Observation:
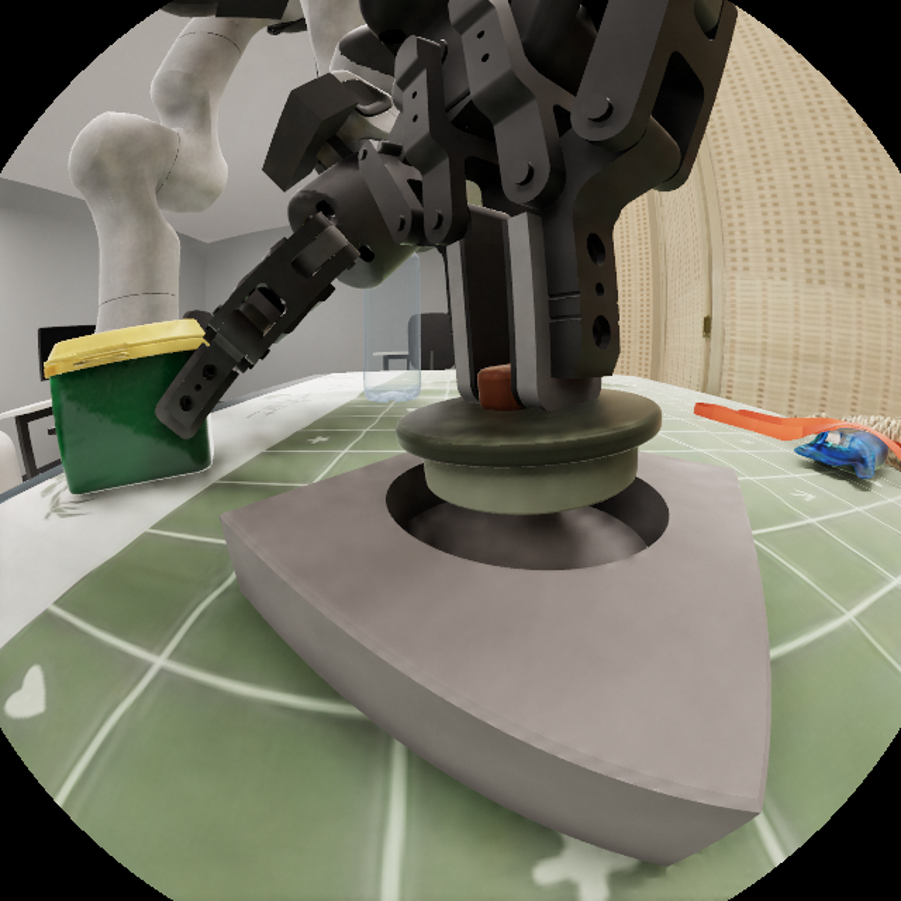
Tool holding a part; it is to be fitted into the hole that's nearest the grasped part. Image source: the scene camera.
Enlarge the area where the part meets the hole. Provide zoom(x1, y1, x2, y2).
zoom(310, 210, 790, 690)
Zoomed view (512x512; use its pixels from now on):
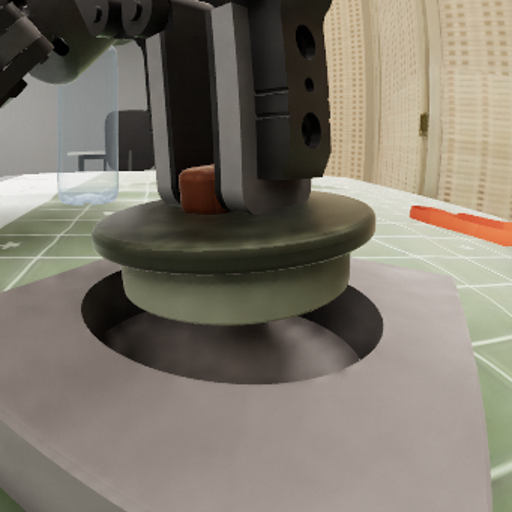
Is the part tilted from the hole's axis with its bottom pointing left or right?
right
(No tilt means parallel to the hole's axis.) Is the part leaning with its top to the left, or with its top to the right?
Top to the left
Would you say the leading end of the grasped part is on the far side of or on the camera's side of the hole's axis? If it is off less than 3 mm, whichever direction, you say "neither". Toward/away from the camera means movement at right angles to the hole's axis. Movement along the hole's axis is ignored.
far side
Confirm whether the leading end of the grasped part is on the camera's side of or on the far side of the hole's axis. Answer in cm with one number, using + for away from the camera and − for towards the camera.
+0.53
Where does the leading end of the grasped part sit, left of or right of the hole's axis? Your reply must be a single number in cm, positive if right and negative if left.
+0.02
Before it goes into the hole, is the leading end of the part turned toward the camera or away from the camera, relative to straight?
away
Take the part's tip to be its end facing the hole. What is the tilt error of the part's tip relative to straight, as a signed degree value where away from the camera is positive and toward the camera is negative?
+2°
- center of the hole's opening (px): (233, 298)
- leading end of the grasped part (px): (236, 274)
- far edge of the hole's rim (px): (236, 257)
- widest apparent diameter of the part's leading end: 224 px
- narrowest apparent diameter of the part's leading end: 82 px
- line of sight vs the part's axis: 70°
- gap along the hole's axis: 0.36 cm
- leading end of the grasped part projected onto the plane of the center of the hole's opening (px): (235, 289)
